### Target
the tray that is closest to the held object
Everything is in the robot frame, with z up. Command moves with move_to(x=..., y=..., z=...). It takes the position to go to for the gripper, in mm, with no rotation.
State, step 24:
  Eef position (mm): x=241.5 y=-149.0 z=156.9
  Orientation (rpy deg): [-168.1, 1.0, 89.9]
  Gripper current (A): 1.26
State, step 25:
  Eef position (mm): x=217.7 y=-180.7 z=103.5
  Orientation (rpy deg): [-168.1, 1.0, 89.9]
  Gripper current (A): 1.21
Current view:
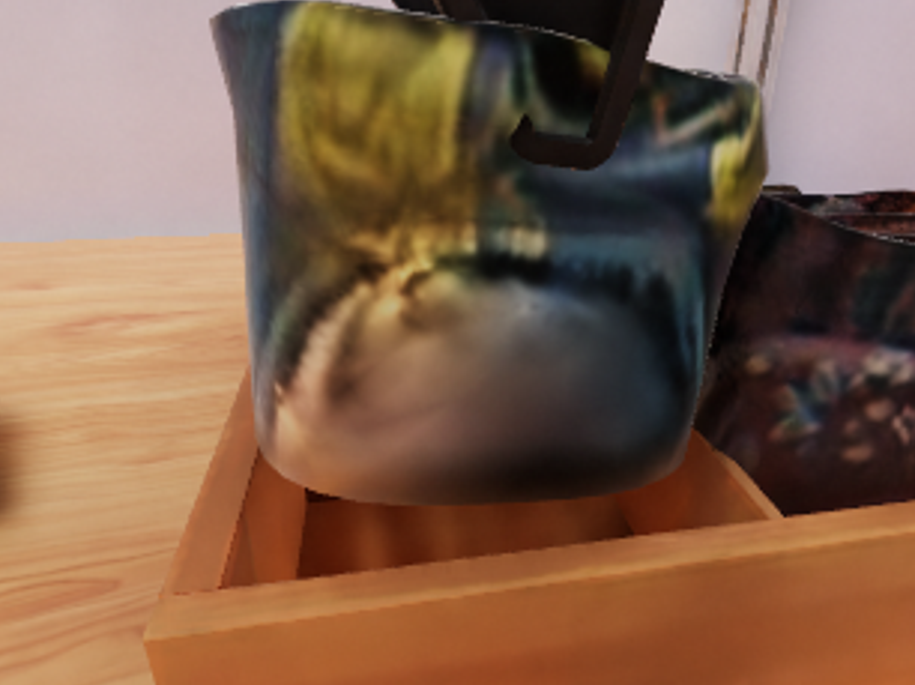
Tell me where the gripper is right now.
x=217.7 y=-180.7 z=103.5
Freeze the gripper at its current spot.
move_to(x=217.7, y=-180.7, z=103.5)
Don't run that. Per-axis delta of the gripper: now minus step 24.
x=-23.8 y=-31.7 z=-53.4
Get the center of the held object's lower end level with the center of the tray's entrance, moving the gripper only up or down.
move_to(x=217.7, y=-180.7, z=99.1)
